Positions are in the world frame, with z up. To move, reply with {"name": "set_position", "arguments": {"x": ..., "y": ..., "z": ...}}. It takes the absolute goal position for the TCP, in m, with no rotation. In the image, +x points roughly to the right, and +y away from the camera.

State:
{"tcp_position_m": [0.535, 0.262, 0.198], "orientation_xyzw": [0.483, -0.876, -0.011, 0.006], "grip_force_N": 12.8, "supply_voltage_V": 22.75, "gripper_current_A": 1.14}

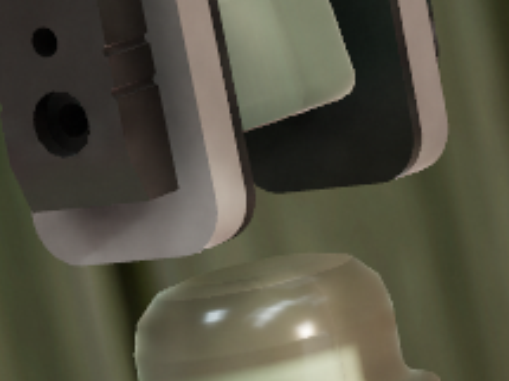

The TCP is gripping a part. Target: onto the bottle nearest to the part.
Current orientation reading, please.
[0.483, -0.876, -0.011, 0.006]
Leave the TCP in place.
{"name": "set_position", "arguments": {"x": 0.535, "y": 0.262, "z": 0.198}}
